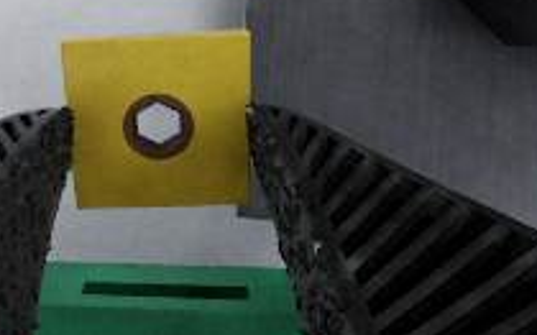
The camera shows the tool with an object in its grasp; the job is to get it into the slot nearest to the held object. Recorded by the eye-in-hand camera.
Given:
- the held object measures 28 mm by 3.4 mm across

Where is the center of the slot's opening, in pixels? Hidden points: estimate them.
(164, 290)
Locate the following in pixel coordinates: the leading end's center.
(162, 202)
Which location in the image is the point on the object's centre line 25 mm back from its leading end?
(155, 55)
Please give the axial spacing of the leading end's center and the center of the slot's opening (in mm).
16.6 mm
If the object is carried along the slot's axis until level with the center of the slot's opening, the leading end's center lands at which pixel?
(165, 291)
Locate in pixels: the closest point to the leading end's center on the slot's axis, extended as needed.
(160, 202)
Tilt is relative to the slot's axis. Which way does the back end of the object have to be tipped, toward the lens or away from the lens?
Away from the lens
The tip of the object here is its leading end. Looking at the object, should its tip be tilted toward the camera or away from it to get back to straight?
toward
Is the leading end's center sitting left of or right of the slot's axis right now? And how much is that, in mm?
Right, 0.2 mm
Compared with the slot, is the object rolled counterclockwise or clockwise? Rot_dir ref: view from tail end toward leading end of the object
Counterclockwise
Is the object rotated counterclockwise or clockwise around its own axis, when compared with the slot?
Counterclockwise
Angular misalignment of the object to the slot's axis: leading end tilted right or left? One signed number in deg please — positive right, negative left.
0
